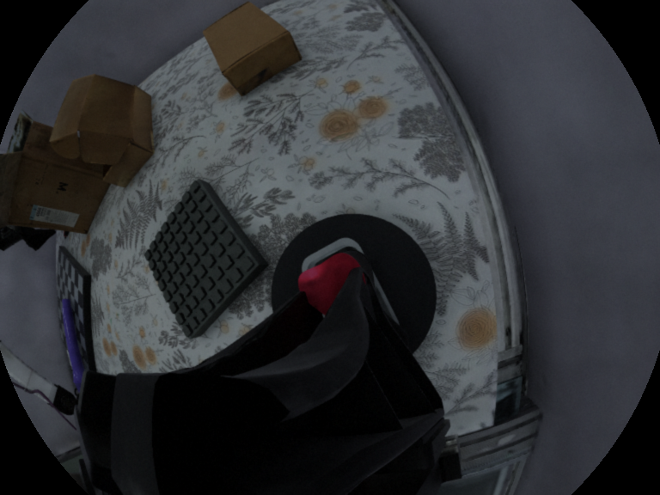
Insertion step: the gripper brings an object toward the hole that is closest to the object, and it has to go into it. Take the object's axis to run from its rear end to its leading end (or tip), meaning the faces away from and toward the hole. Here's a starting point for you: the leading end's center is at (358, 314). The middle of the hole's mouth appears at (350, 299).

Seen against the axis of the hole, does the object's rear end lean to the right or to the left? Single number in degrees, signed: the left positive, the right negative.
3

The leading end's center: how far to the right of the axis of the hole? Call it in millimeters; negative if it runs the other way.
9

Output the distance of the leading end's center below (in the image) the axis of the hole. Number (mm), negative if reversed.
5

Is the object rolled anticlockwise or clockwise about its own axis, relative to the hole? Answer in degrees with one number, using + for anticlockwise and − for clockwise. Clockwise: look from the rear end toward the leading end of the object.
0

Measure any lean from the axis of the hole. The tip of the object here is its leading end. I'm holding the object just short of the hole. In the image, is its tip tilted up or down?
Up

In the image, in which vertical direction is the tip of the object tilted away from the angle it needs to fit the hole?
Up
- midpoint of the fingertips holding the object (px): (325, 275)
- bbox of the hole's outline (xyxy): [301, 239, 399, 355]
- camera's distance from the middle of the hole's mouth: 17.6 cm
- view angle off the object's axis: 19°
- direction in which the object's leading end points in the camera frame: [0.26, -0.02, 0.97]

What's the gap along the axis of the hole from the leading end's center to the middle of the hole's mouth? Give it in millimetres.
Unclear when looking along the axis: probably 13 to 32 mm. A look from the side would settle it.
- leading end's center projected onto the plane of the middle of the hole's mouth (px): (362, 306)
